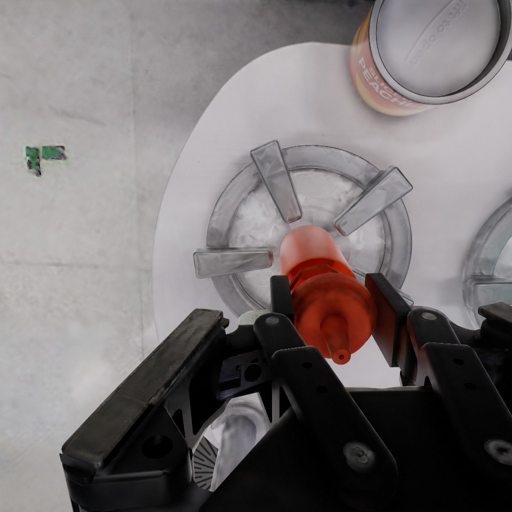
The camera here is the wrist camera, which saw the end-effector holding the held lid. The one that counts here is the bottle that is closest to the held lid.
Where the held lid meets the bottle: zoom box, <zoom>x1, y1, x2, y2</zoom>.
<zoom>280, 230, 430, 380</zoom>
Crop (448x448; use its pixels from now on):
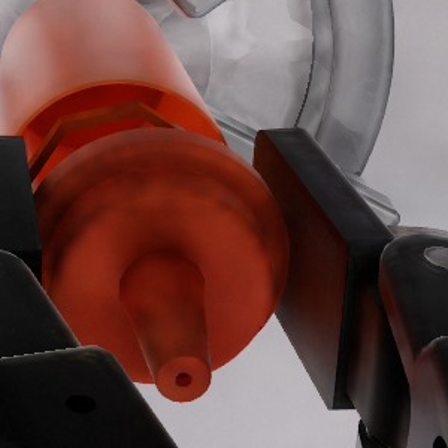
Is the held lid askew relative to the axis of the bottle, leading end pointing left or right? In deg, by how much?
0°
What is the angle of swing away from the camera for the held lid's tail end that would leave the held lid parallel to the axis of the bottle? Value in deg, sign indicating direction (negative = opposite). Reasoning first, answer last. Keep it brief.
Leading end at (148, 247)
30 mm back along its center line: (192, 370)
If it were straight, that would be at (183, 349)
The difference has a component of 23.1 px away from the camera
At about 8.31 px/mm, that's 23.1 / 8.31 = 2.8 mm
Its tail end leans asin(2.8 / 30) = 5° that way, so its leading end points towards the camera
Answer: -5
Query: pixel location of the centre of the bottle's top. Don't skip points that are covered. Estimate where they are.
(120, 205)
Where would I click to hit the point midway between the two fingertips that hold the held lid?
(133, 191)
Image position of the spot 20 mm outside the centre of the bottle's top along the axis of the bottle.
(136, 258)
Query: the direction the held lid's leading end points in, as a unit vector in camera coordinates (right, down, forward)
[0.01, -0.32, 0.95]
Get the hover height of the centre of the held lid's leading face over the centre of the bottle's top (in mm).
11.5 mm
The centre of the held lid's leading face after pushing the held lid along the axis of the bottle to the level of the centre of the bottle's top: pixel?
(138, 217)
